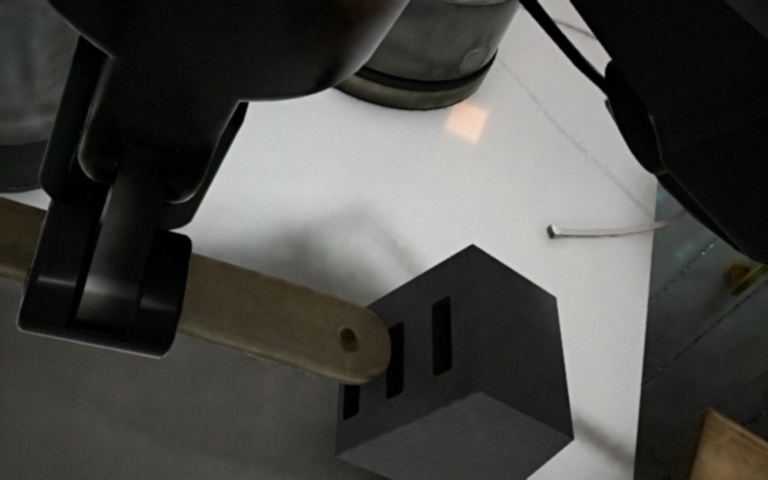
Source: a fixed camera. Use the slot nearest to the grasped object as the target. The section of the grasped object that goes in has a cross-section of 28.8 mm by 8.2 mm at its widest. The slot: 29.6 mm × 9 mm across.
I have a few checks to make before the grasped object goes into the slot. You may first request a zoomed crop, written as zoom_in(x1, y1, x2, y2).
zoom_in(160, 130, 510, 480)
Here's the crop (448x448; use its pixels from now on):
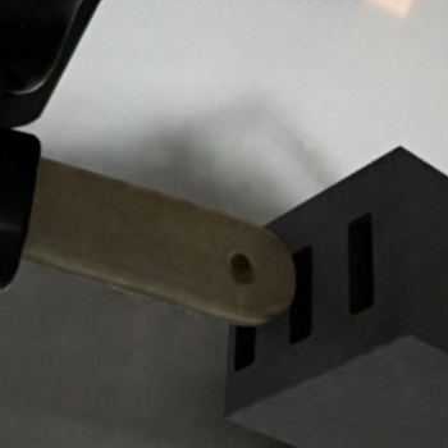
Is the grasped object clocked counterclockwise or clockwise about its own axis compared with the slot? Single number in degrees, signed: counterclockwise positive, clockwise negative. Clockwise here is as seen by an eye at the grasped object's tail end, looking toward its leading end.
-4
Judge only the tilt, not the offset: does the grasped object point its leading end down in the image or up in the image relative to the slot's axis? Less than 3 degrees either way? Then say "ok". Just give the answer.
up
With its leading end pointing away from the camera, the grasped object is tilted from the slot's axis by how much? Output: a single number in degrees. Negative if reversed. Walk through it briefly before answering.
If it were straight, the grasped object would be seen about 54° from end-on
It's seen about 62° from end-on
Its tail end leans 62 - 54 = 8° away from the camera, so its leading end points towards the camera
Final answer: -8
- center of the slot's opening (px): [300, 293]
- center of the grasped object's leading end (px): [289, 286]
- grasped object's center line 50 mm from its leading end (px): [127, 237]
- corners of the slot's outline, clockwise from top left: [290, 255], [312, 243], [311, 335], [288, 346]
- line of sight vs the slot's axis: 54 degrees
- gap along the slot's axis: 4.6 mm
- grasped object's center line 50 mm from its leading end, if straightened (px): [147, 215]
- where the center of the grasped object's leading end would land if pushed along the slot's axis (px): [301, 292]
